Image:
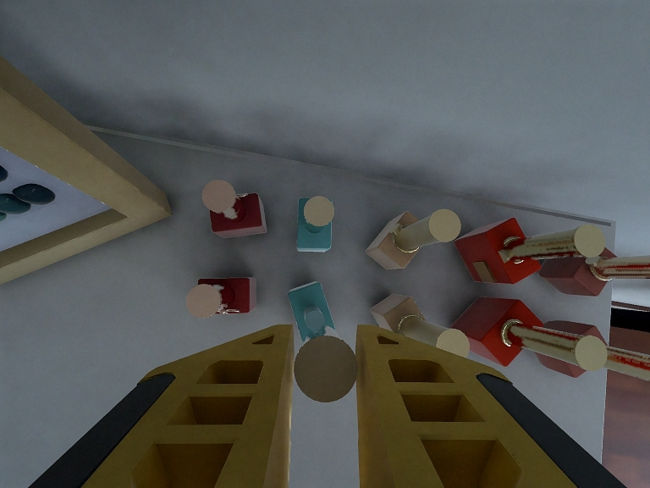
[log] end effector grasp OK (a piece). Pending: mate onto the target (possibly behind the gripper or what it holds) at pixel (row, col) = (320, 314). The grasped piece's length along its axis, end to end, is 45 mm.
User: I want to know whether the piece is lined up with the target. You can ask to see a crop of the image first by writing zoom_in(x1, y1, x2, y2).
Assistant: zoom_in(270, 290, 370, 390)
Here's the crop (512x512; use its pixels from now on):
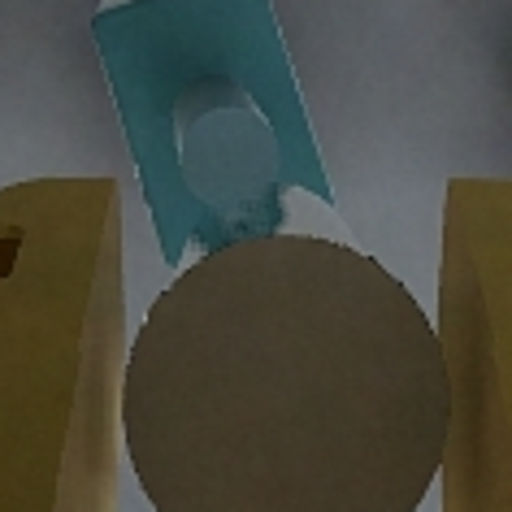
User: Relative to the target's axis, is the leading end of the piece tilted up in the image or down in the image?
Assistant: down
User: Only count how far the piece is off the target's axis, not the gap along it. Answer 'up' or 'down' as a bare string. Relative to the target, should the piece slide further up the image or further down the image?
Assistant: up
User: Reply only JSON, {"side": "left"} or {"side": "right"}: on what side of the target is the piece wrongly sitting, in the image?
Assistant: {"side": "right"}
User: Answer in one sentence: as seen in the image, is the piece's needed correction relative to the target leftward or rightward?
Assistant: Its needed correction is leftward.
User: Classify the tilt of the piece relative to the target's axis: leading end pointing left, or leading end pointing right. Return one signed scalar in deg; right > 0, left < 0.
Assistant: 3
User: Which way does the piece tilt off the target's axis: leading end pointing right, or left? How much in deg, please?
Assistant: right, 3°
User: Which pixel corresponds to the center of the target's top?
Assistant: x=230, y=157
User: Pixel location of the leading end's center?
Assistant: x=270, y=272
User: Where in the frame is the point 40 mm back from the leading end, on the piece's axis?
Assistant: x=284, y=382
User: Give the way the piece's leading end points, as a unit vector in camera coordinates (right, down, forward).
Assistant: [-0.02, 0.16, 0.99]
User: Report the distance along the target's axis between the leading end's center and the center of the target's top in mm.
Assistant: Unclear from nearly end-on: probably 23 to 40 mm. A look from the side would help.
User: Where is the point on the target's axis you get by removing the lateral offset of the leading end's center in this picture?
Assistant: x=256, y=224
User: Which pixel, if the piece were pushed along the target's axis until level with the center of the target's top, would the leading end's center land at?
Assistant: x=240, y=193
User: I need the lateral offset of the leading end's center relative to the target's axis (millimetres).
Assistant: 3.4 mm
